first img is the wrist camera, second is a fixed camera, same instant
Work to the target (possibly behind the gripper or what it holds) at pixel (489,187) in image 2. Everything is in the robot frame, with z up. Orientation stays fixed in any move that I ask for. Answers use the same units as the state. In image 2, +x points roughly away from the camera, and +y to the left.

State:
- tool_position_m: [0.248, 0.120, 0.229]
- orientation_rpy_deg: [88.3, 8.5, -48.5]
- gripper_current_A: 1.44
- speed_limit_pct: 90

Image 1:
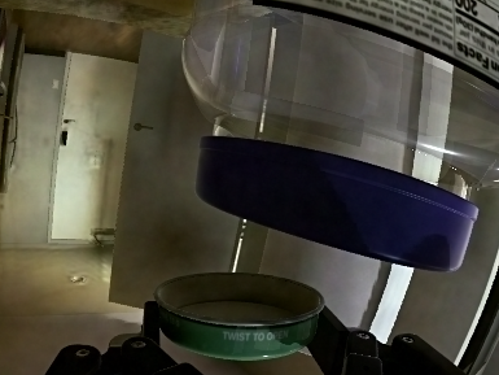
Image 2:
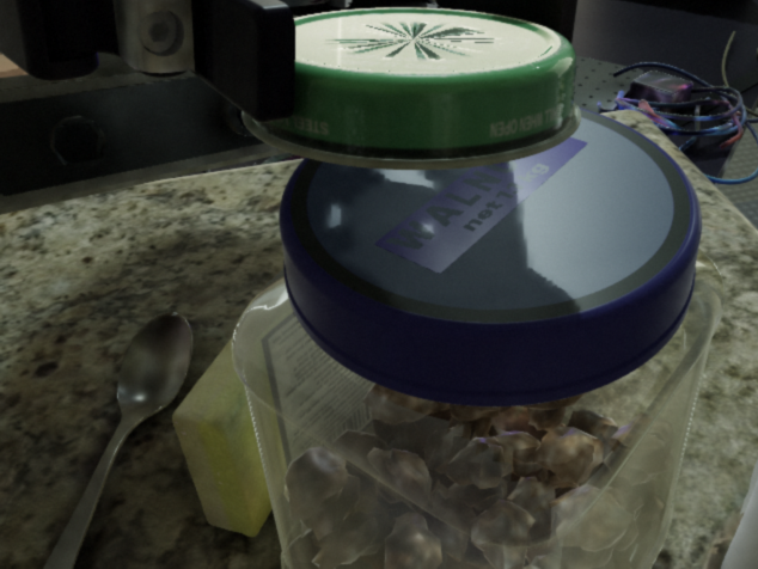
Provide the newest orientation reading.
[88.3, 8.5, -48.5]

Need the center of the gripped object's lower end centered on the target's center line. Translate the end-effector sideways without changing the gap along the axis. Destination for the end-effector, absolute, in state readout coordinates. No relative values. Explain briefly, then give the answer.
Now at [0.248, 0.120, 0.229]
Move by [0.025, -0.018, 0.000]
x: 0.248 + 0.025 = 0.273
y: 0.120 - 0.018 = 0.102
z: 0.229 + 0.000 = 0.229
Final answer: [0.273, 0.102, 0.229]
